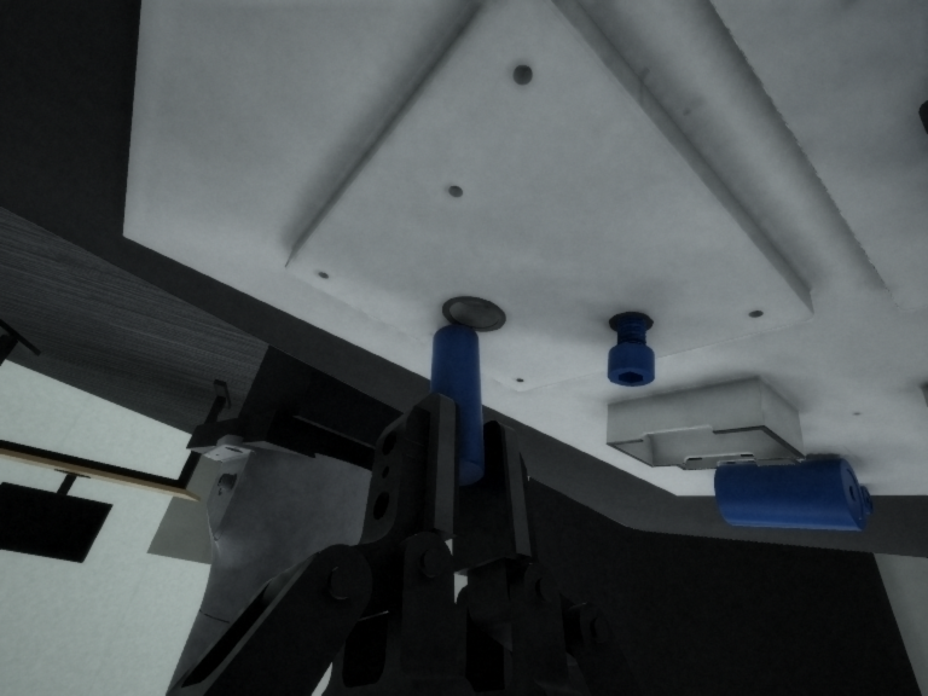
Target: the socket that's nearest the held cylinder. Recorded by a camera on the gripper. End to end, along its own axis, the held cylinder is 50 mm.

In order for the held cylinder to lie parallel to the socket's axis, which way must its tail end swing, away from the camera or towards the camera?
away
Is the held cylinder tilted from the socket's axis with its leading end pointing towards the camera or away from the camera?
away
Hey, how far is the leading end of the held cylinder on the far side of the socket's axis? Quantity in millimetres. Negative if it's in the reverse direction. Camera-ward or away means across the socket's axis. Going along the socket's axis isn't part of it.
9.8
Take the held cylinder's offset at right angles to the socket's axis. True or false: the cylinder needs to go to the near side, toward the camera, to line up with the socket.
True
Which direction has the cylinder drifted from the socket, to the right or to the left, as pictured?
It has drifted to the left.
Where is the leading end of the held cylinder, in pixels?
(455, 339)
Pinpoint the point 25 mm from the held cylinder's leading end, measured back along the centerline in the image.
(456, 397)
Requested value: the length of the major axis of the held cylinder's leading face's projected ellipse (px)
46 px
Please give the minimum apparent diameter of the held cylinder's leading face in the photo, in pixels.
32 px
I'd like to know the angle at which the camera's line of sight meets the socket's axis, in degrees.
59°
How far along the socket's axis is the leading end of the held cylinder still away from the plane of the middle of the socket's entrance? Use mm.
5.2 mm
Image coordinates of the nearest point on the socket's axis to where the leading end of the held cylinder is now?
(471, 328)
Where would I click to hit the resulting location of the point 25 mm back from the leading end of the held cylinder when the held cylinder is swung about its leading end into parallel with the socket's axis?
(441, 406)
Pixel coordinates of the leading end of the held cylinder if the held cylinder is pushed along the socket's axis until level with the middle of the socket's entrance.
(458, 326)
